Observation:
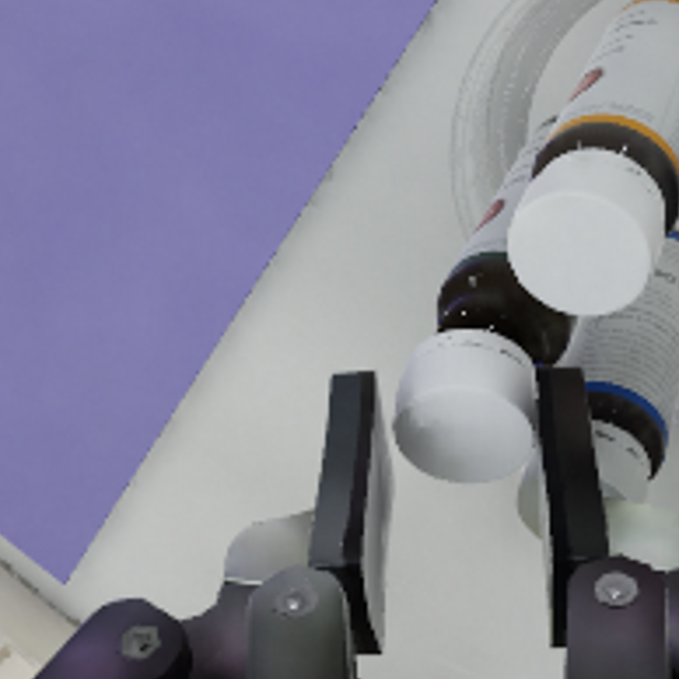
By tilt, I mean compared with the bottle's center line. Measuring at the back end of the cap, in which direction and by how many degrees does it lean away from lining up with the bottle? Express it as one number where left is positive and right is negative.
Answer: -14°

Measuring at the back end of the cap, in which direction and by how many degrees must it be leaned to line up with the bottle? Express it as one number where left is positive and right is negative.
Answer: +14°

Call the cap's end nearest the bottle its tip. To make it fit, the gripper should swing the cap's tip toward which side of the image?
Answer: Right

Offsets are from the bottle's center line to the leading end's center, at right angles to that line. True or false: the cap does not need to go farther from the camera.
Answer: False
